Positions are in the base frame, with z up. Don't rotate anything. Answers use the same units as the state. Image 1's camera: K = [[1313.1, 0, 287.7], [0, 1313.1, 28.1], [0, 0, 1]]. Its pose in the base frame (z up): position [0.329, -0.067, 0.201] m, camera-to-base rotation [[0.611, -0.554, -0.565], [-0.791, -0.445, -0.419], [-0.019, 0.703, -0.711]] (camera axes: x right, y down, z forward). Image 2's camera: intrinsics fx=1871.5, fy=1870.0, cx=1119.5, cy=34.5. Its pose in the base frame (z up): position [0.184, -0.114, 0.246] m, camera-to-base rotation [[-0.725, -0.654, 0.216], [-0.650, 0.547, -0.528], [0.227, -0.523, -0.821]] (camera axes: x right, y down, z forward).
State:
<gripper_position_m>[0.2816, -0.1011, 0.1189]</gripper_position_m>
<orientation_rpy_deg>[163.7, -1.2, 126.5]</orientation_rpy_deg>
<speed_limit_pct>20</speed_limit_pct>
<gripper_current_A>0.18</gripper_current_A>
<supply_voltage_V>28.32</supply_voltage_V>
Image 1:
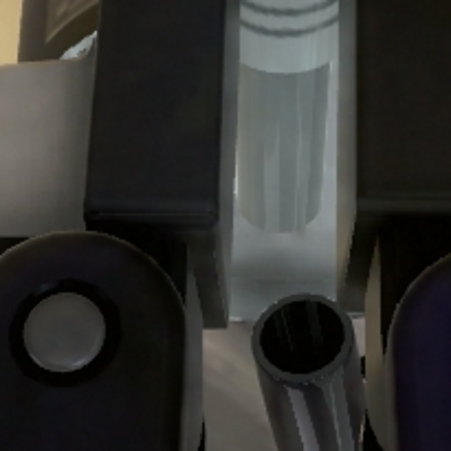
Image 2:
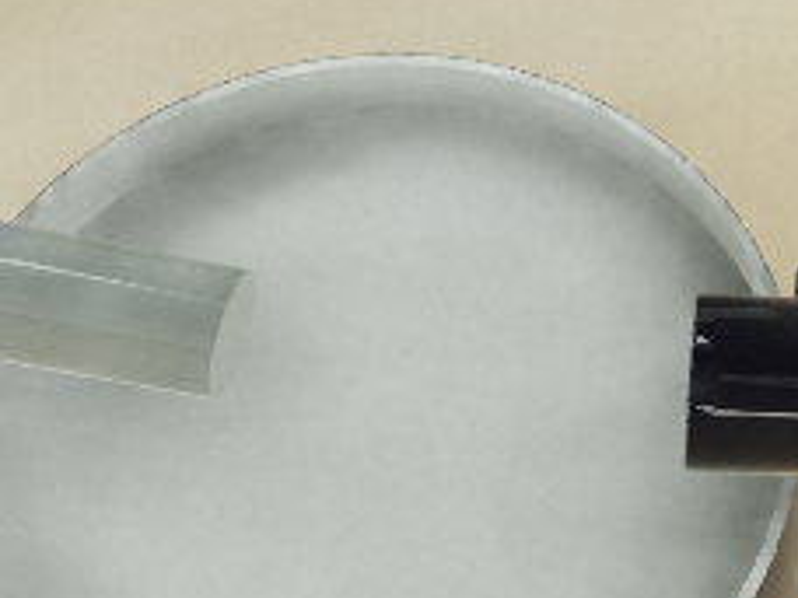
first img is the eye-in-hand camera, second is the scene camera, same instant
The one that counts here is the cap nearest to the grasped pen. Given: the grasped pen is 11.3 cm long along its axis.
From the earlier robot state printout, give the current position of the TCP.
[0.2816, -0.1011, 0.1189]
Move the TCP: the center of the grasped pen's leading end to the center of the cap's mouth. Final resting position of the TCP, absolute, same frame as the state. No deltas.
[0.2590, -0.1218, 0.1163]
